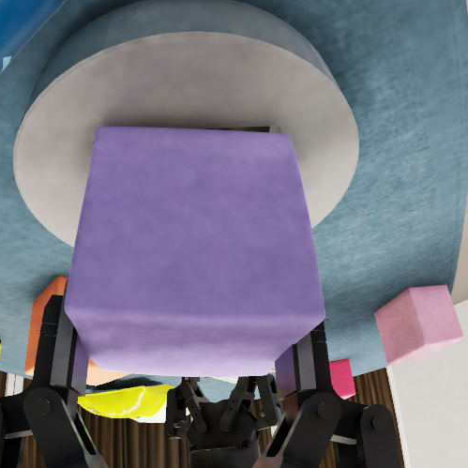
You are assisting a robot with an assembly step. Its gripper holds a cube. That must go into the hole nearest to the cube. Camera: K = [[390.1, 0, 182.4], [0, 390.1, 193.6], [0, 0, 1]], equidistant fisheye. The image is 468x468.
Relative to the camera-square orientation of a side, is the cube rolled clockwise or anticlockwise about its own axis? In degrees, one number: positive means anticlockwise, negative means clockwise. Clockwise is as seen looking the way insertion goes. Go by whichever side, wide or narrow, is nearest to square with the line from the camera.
-3
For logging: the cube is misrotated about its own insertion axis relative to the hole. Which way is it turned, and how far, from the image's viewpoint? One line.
clockwise 4 degrees
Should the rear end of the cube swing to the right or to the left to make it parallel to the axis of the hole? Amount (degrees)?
right, 4 deg
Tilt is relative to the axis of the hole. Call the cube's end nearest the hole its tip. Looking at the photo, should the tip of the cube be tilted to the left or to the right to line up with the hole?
To the left.
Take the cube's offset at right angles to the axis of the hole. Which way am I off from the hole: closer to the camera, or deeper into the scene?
Closer to the camera.
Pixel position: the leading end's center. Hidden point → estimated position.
(189, 187)
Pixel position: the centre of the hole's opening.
(189, 191)
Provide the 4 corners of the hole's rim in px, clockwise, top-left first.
(90, 137), (282, 125), (260, 230), (121, 239)
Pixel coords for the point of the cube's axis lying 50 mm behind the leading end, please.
(188, 300)
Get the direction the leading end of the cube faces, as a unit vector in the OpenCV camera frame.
[0.01, -0.79, 0.61]
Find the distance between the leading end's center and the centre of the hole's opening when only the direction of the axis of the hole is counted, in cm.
0.39 cm
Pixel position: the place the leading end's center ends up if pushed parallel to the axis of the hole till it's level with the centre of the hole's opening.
(188, 180)
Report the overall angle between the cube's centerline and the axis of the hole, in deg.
4 deg
